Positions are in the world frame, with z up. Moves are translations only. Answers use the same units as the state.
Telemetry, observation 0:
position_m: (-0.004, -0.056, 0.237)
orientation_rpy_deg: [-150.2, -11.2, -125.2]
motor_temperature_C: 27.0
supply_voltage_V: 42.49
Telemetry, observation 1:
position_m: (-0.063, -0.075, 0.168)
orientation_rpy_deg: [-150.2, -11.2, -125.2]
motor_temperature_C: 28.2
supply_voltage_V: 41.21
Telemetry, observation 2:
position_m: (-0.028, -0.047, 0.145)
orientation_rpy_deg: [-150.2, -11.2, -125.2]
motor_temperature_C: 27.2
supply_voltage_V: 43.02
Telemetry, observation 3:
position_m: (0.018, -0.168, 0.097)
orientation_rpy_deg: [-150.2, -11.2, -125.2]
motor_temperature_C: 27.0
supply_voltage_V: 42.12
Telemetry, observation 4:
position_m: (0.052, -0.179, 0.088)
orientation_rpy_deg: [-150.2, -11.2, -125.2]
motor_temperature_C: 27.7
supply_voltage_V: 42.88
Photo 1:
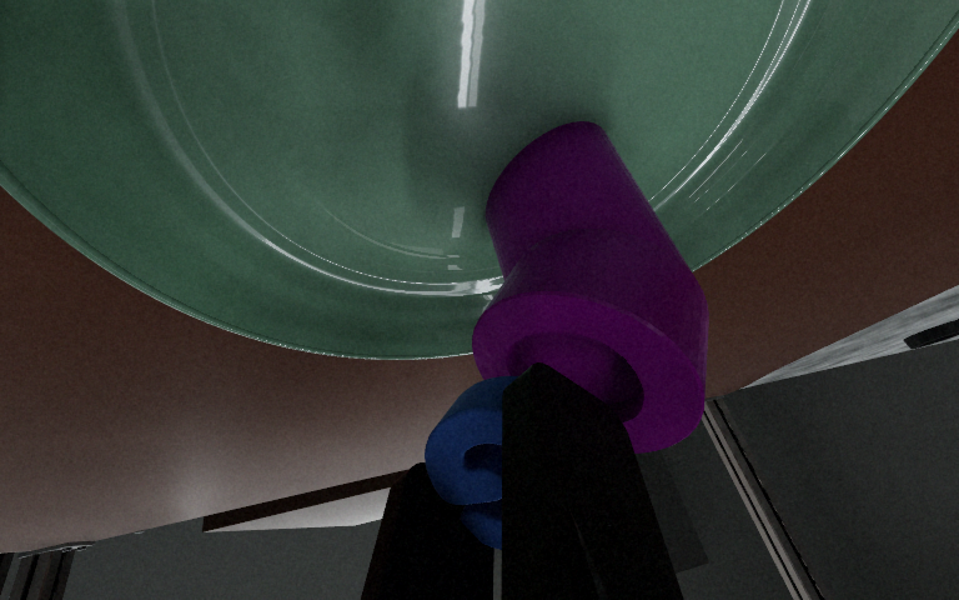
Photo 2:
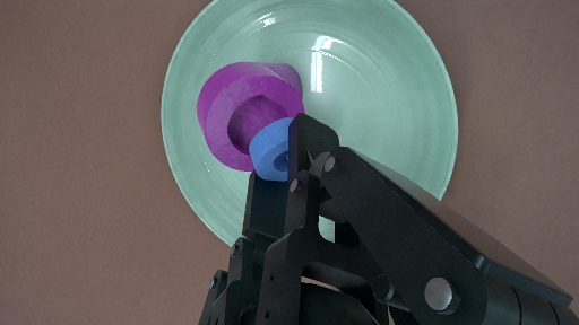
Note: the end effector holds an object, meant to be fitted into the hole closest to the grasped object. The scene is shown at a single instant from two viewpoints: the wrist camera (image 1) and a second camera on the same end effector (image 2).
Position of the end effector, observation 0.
(-0.004, -0.056, 0.237)

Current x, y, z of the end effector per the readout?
(0.052, -0.179, 0.088)
